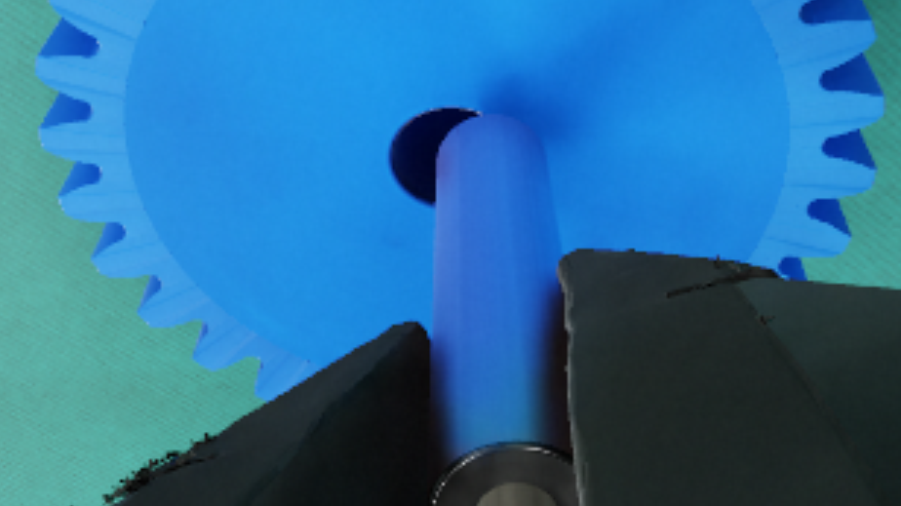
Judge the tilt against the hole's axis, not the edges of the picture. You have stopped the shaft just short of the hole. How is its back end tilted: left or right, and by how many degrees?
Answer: Right, 2°
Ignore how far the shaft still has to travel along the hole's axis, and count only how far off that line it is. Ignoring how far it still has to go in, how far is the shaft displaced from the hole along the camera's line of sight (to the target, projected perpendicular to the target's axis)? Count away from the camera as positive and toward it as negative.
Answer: -4.3 mm
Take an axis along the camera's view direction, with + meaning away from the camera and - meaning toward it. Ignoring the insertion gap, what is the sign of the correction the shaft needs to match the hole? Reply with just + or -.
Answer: +
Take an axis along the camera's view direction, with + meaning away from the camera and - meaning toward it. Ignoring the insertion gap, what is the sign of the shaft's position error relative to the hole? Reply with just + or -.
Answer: -
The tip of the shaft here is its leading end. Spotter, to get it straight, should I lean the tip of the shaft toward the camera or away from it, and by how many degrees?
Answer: Toward the camera, 11°
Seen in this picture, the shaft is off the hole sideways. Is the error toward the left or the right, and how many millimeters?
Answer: Toward the right, 4.4 mm
